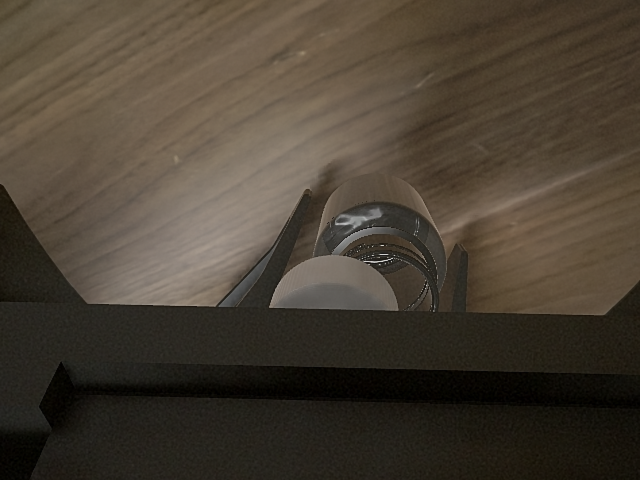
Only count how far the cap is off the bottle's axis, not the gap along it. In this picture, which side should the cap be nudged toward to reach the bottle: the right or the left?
It should be nudged toward the right.
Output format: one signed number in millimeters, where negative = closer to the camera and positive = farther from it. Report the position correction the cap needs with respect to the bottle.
-2
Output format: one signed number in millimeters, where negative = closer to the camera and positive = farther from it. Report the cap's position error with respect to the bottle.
2
